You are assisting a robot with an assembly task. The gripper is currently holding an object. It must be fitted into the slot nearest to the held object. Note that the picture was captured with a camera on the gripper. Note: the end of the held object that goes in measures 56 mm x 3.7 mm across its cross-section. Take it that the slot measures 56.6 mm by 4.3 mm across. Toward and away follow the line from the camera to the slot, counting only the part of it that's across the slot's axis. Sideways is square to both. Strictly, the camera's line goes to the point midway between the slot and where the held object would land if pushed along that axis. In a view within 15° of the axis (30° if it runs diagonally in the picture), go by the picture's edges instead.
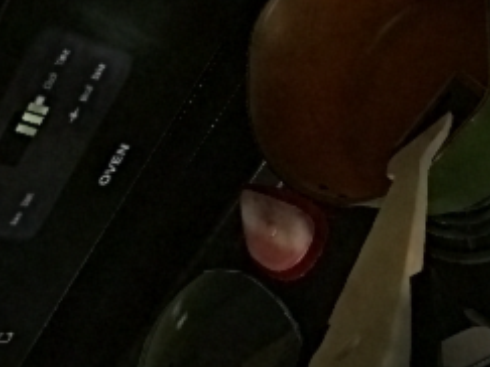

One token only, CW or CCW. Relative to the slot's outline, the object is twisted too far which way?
CW

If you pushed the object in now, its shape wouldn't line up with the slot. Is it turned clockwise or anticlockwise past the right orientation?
It's turned clockwise past it.

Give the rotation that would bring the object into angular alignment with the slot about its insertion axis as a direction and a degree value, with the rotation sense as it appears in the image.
anticlockwise 13 deg

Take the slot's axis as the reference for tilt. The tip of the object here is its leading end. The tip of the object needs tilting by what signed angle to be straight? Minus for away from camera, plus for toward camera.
+10°

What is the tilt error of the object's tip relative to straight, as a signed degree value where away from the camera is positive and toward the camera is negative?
+10°

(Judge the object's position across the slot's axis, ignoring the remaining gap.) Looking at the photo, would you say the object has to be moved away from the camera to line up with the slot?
No

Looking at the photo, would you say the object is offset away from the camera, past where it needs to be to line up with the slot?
Yes
